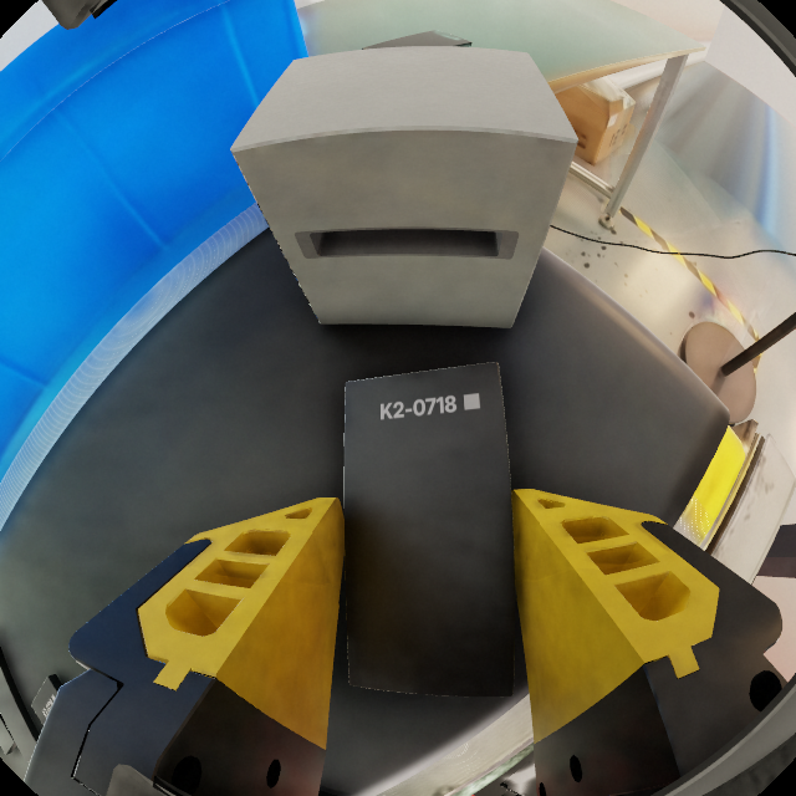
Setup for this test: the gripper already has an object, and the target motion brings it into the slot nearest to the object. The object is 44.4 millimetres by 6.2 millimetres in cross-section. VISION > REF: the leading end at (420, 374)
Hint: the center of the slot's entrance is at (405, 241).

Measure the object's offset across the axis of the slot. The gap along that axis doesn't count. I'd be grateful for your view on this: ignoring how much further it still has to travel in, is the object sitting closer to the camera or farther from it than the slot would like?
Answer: farther

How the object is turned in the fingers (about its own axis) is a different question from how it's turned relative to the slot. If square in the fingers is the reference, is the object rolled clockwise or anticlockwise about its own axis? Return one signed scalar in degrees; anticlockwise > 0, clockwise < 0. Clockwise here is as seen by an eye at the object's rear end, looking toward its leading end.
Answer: 13.2

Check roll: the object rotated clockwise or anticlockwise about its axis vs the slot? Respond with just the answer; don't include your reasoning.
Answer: anticlockwise

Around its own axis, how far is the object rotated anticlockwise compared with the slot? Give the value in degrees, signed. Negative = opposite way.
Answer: 12.8

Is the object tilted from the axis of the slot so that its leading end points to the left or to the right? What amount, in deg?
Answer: 4.9° left

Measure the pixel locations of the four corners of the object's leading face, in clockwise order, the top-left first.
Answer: (344, 381), (498, 360), (499, 369), (353, 388)

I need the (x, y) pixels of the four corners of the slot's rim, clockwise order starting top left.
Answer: (308, 233), (503, 232), (497, 256), (318, 256)

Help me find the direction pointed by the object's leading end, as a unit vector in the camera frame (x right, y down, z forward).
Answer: [-0.02, -0.95, 0.31]

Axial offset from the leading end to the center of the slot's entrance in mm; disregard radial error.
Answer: 24.7 mm

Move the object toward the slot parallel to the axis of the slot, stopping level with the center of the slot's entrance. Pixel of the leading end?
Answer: (423, 301)

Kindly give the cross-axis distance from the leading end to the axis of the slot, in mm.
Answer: 28.0
